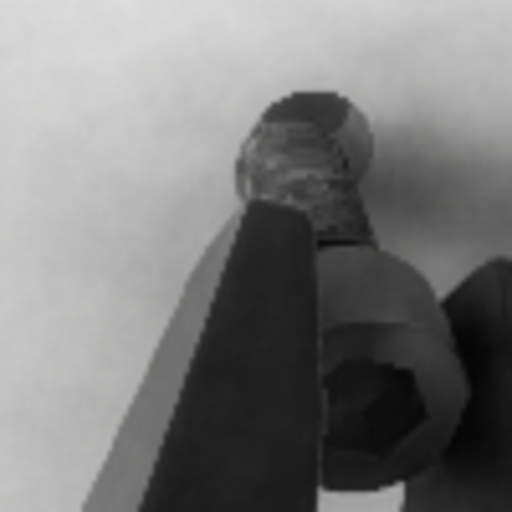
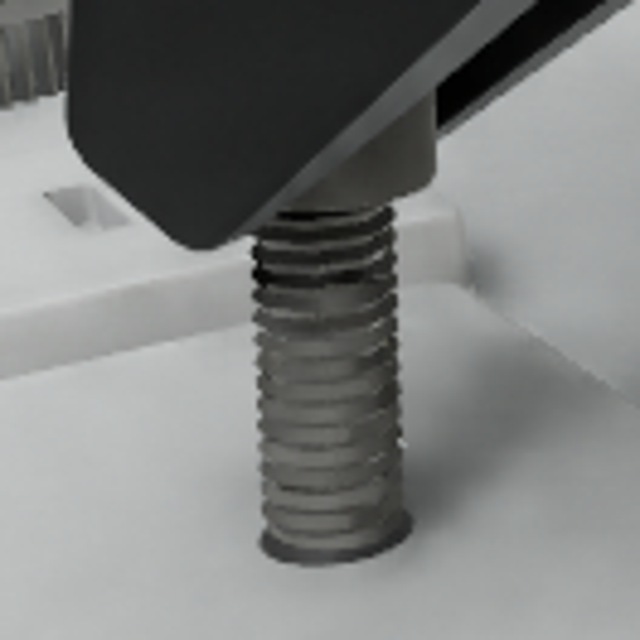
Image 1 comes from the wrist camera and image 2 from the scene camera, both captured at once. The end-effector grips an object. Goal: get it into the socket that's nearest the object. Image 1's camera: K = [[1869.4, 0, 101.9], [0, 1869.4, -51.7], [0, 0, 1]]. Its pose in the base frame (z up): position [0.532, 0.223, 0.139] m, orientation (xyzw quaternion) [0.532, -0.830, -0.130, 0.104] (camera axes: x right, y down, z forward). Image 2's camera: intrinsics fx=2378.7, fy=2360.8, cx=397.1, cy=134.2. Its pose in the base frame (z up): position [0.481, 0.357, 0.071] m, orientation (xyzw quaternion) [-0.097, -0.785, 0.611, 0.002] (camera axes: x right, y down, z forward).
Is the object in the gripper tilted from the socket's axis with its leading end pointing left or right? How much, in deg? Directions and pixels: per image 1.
0 degrees
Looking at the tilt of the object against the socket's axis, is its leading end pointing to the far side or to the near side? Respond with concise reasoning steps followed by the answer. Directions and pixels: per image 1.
Leading end at (288, 164)
20 mm back along its center line: (338, 327)
If it were straight, that would be at (329, 304)
The difference has a component of 25.3 px to the far side
At about 14.01 px/mm, that's 25.3 / 14.01 = 1.8 mm
Its tail end leans asin(1.8 / 20) = 5° that way, so its leading end points to the near side
Final answer: near side
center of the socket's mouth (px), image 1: (311, 148)
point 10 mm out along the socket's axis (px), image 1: (332, 211)
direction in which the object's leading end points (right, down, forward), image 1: [-0.07, -0.40, 0.91]
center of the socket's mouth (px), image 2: (336, 530)
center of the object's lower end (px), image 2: (332, 520)
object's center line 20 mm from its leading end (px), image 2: (320, 184)
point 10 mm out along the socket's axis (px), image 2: (314, 370)
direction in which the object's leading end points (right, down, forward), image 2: [0.03, 0.97, 0.25]
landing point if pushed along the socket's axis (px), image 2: (336, 544)
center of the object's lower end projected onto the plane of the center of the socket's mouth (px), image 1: (285, 155)
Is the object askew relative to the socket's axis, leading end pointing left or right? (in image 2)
left
